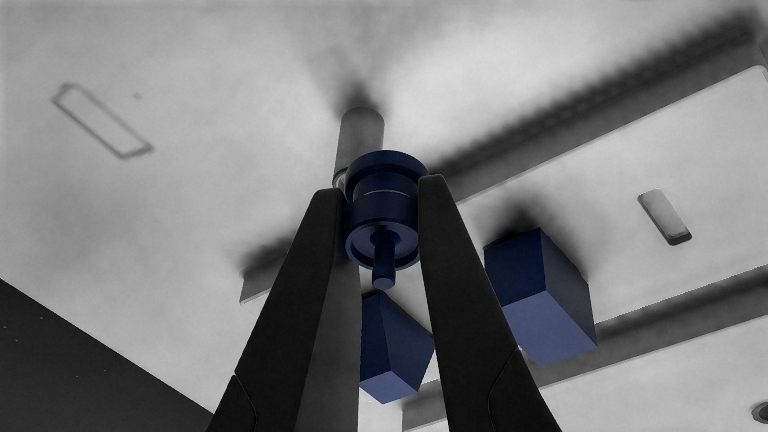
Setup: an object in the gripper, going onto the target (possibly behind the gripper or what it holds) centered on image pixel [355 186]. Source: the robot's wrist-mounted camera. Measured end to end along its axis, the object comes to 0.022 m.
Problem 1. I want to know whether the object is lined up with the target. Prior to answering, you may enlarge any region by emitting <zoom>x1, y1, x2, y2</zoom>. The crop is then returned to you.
<zoom>320, 120, 530, 330</zoom>
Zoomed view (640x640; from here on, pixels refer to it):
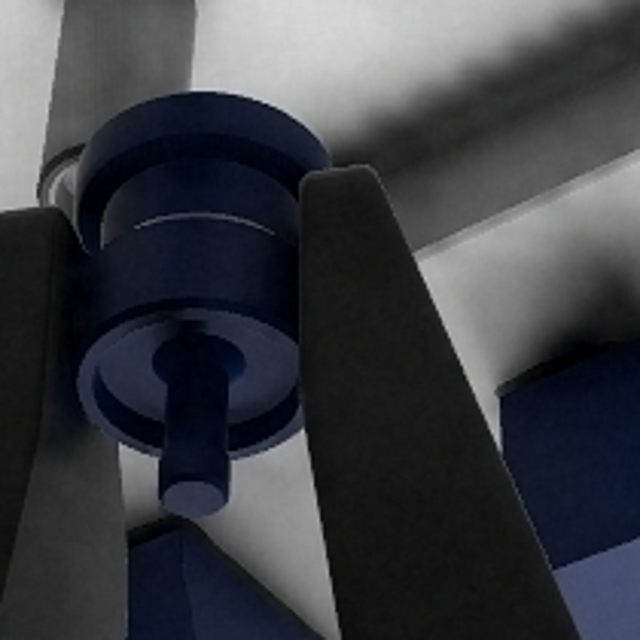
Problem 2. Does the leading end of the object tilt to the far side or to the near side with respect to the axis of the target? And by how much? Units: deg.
near side, 2.0°
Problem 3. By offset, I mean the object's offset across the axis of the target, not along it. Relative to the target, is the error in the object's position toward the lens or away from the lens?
Toward the lens
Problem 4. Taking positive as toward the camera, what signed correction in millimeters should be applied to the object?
-4 mm
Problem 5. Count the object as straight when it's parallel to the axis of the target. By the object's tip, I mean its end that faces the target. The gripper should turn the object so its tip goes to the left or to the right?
So the tip goes to the right.
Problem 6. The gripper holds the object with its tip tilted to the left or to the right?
The tip is tilted to the left.
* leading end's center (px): (205, 179)
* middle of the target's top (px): (109, 201)
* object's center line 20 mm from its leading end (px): (194, 463)
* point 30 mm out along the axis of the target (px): (60, 624)
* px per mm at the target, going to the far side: 12.5
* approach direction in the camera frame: [0.06, -0.72, 0.69]
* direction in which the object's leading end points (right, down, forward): [0.03, -0.74, 0.67]
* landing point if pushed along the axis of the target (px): (207, 155)
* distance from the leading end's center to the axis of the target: 7 mm
